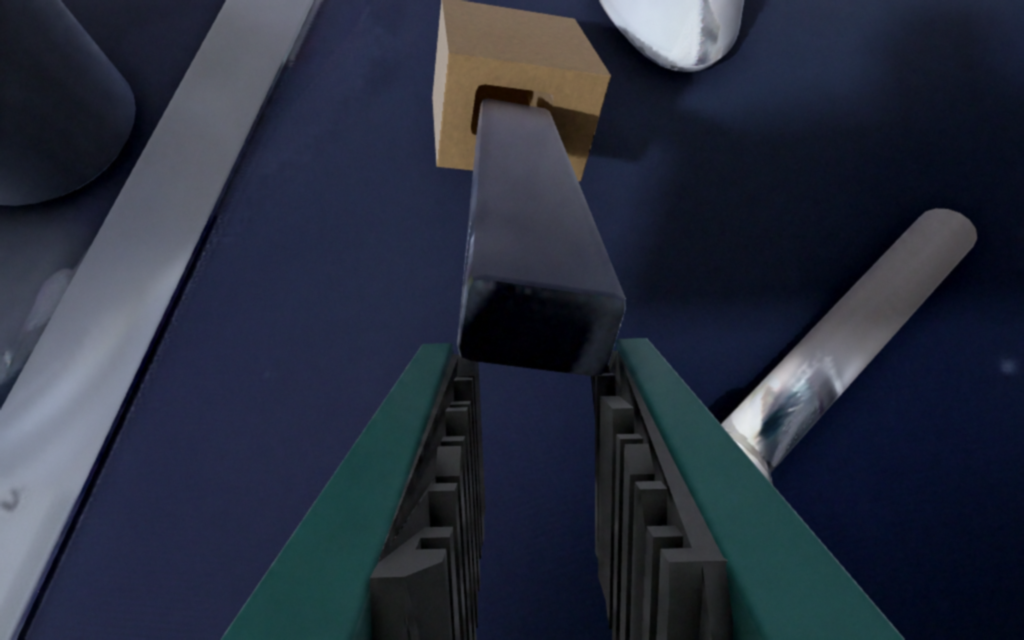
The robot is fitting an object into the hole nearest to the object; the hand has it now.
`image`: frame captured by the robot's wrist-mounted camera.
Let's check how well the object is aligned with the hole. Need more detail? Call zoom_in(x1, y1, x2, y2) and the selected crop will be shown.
zoom_in(410, 10, 710, 310)
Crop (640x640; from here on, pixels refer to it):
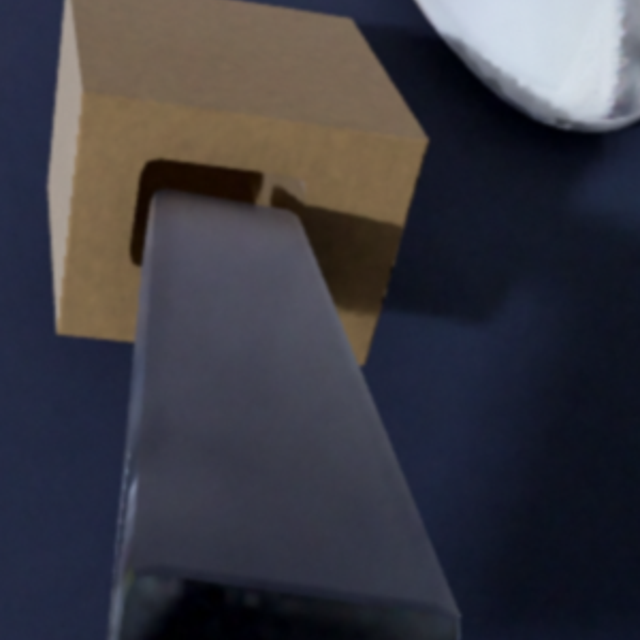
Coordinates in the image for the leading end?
(219,245)
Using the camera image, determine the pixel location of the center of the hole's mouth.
(217,223)
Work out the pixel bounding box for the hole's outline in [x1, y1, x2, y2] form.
[127, 156, 310, 284]
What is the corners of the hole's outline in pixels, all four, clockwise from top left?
(142,156), (310,178), (285,284), (127,266)
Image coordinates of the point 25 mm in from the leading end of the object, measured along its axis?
(228,307)
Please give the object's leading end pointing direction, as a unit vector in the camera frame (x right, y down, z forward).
[-0.03, -0.51, 0.86]
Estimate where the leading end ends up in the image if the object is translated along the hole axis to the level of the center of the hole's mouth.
(213,224)
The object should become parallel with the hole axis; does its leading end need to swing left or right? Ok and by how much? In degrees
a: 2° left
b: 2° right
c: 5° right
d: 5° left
a
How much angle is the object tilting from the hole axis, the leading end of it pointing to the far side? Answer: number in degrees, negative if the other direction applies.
13
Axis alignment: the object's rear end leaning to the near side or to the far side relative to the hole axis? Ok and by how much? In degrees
near side, 13°
